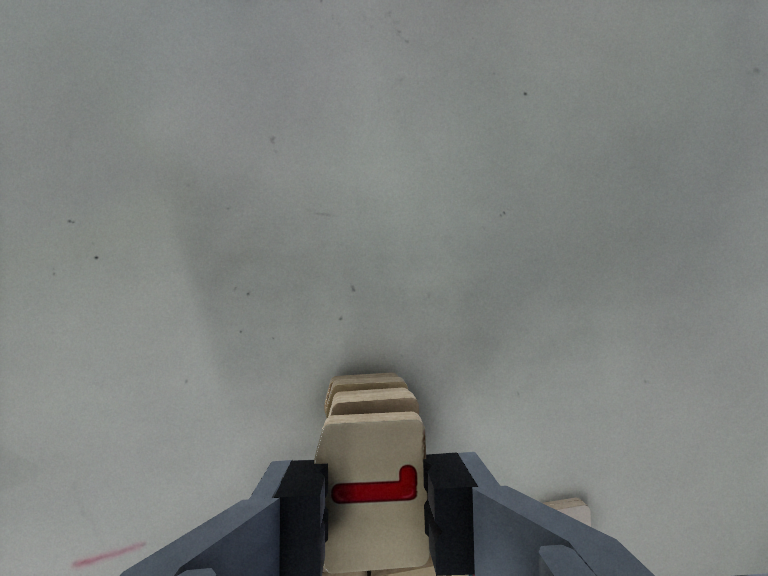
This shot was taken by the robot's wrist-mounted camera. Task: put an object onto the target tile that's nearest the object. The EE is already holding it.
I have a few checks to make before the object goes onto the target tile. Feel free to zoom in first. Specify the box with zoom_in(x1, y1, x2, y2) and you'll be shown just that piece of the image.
zoom_in(260, 326, 510, 576)
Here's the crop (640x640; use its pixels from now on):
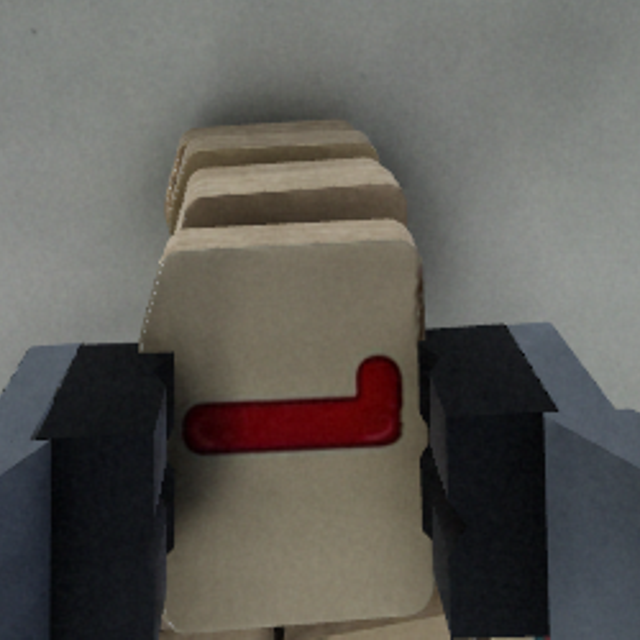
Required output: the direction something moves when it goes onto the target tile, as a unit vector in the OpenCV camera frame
[-0.13, -0.01, 0.99]
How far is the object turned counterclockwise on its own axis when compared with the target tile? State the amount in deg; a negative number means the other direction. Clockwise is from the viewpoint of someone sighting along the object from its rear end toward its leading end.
0
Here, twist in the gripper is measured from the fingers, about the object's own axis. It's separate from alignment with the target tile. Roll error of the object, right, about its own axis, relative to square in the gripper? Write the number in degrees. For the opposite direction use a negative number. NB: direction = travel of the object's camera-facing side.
-1
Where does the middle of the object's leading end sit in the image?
(285, 396)
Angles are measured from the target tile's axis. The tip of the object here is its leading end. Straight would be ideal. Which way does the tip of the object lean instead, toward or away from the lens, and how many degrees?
Away from the lens, 5°
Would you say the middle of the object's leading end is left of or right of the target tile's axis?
Left
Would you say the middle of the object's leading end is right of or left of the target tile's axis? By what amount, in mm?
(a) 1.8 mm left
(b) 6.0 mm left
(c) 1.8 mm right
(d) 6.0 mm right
a
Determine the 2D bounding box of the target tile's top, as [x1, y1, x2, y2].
[170, 183, 414, 502]
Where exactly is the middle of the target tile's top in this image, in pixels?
(293, 341)
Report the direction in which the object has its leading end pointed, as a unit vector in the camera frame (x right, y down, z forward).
[-0.06, 0.06, 1.00]
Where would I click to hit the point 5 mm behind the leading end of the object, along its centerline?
(285, 427)
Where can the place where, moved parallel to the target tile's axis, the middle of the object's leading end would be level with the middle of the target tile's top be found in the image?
(278, 346)
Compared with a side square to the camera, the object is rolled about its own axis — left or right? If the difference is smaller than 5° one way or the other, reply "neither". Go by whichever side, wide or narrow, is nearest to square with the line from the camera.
neither
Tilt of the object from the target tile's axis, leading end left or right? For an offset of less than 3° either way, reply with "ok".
Right
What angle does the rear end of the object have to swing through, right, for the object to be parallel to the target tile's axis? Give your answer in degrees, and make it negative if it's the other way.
4
